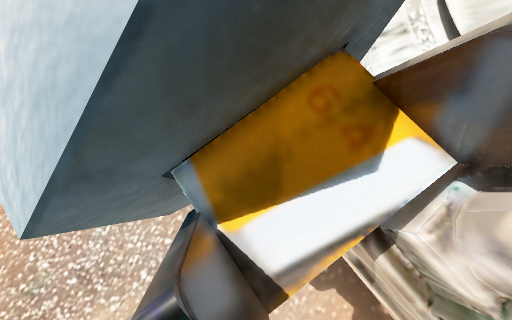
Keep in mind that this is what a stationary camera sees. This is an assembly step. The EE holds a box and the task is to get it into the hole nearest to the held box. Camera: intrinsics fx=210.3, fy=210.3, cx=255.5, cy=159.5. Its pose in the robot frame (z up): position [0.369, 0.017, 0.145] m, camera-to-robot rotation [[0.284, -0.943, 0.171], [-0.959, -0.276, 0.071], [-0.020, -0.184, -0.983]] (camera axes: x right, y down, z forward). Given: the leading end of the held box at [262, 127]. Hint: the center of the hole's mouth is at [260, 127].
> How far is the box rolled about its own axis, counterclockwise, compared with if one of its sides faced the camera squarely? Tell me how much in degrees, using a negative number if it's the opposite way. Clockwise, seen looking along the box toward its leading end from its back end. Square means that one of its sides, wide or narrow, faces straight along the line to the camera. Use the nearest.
-10
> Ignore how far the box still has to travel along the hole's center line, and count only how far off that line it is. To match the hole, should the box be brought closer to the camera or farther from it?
Farther
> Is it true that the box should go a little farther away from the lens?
Yes
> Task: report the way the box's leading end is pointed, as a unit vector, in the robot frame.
[0.60, 0.80, -0.06]
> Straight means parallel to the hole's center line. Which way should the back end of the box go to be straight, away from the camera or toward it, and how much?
Away from the camera, 3 degrees.
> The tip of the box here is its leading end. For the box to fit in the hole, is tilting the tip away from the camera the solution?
No
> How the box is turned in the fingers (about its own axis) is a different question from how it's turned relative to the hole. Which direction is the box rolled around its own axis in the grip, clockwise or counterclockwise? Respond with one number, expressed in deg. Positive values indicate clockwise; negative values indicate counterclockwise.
-2
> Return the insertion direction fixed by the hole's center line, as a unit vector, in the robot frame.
[0.59, 0.80, 0.00]
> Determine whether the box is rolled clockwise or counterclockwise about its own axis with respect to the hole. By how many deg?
counterclockwise, 2°
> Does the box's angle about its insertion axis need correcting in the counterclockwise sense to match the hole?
No.
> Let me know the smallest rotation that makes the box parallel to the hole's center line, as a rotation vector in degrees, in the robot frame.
[3, -2, 0]
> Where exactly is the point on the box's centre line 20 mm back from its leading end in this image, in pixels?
[307, 182]
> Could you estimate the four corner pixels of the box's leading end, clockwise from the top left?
[169, 172], [342, 45], [319, 99], [206, 183]
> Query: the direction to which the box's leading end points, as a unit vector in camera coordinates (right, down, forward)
[-0.59, -0.77, 0.22]
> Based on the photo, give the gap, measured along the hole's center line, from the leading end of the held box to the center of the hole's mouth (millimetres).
1.0 mm
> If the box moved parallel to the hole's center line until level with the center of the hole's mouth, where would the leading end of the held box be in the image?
[259, 124]
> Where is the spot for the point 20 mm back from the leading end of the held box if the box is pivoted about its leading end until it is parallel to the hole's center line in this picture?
[306, 182]
